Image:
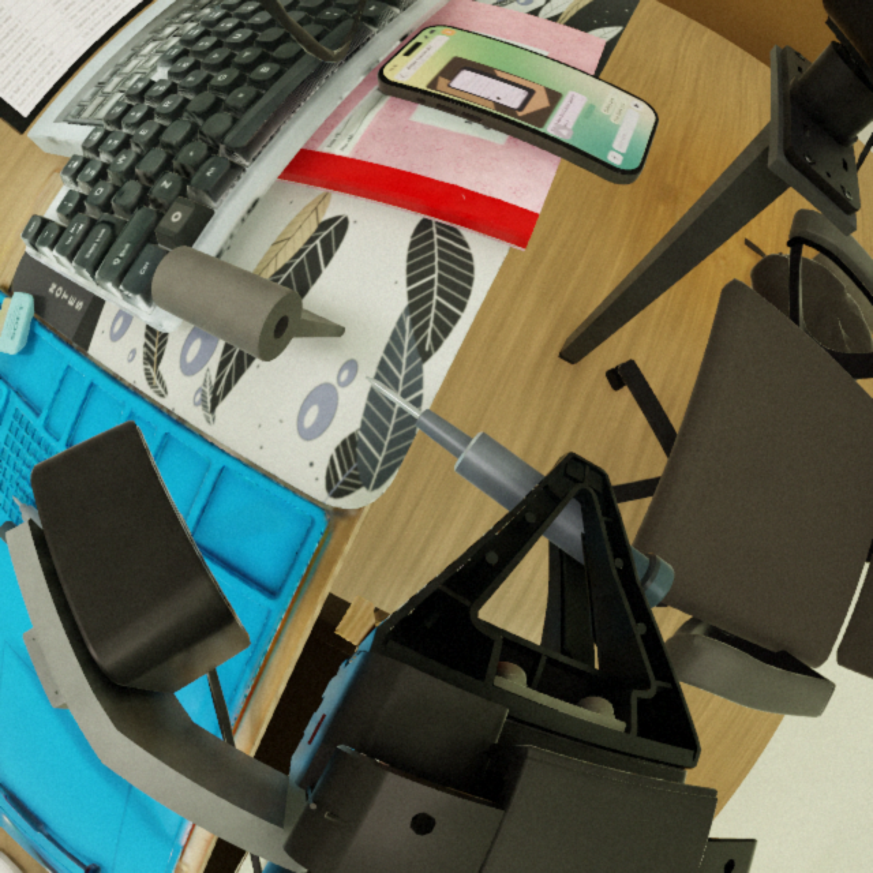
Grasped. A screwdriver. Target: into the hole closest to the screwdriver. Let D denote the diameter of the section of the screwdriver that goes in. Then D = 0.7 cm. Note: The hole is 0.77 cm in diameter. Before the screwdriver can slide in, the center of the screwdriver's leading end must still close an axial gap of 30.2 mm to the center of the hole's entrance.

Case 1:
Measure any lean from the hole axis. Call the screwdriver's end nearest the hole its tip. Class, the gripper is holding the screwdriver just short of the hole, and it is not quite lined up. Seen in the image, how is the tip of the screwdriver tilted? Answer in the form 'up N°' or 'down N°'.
up 9°
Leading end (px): (366, 376)
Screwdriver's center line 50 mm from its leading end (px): (507, 479)
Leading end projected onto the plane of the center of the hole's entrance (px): (282, 335)

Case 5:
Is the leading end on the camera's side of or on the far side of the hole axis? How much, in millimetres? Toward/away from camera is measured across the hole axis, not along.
Far side, 3.2 mm
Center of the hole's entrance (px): (281, 327)
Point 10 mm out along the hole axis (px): (308, 340)
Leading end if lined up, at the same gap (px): (367, 368)

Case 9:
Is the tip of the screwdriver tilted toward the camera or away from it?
away

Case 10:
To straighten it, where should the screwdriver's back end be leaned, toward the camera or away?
It should be leaned away from the camera.
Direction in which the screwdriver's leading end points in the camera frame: [-0.80, -0.58, 0.13]
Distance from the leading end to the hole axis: 3.9 mm
